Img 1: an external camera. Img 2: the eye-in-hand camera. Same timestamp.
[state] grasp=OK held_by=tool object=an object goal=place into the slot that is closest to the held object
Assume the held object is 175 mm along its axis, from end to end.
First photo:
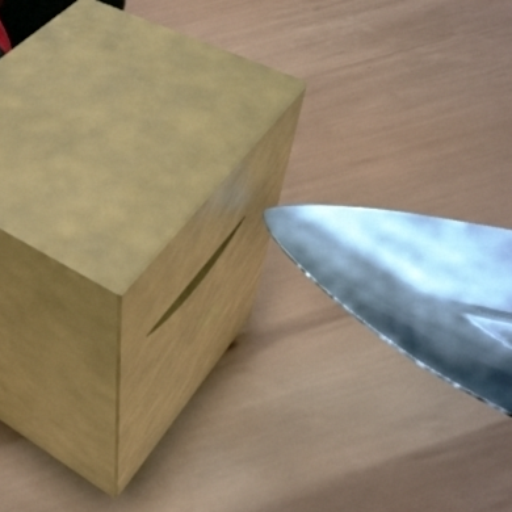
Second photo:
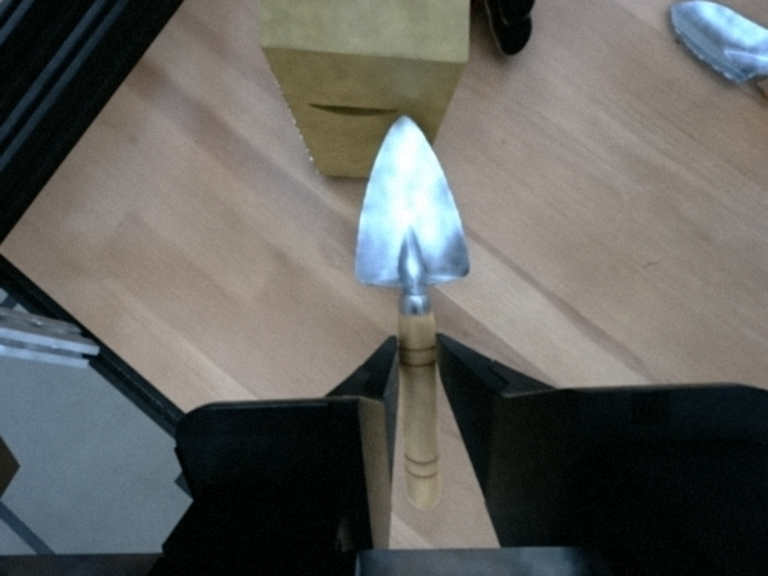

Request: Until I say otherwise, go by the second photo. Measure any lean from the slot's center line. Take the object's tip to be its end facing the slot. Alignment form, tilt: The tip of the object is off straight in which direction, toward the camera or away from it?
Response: The tip is off straight by 5° toward the camera.
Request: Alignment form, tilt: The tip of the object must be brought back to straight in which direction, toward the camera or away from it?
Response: The tip must be brought back 5° away from the camera.
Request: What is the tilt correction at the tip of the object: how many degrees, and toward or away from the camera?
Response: 5° away from the camera
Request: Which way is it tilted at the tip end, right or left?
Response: left
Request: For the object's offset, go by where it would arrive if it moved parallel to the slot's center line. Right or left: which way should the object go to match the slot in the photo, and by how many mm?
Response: Left, 21.8 mm
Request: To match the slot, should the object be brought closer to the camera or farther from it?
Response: Farther
